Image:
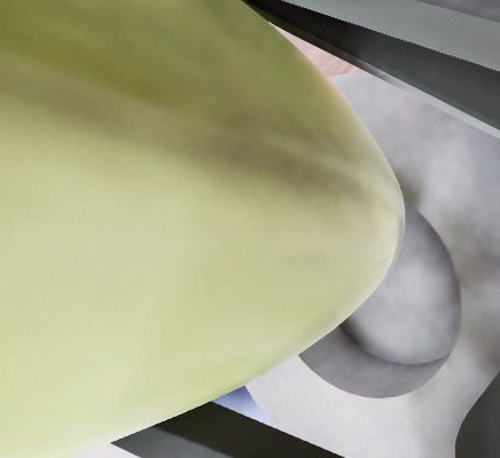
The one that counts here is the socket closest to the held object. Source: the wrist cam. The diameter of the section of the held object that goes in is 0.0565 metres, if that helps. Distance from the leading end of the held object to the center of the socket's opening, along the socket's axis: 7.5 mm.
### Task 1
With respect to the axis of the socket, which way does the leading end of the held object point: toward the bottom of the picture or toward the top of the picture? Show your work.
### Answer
Leading end at (325, 222)
50 mm back along its center line: (155, 199)
If it were straight, that would be at (151, 253)
The difference has a component of 48.0 px toward the top of the picture
At about 6.2 px/mm, that's 48.0 / 6.2 = 7.7 mm
Its rear end leans asin(7.7 / 50) = 9° that way, so its leading end points toward the bottom of the picture
Answer: down
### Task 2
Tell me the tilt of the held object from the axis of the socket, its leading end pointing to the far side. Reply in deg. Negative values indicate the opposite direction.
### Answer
+4
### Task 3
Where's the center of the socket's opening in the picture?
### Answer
(351, 292)
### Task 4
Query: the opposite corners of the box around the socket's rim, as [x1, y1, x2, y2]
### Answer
[269, 183, 460, 397]
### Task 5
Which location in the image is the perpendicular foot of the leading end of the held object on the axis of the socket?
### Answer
(336, 298)
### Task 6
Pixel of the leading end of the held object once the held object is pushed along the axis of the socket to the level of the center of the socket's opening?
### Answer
(340, 219)
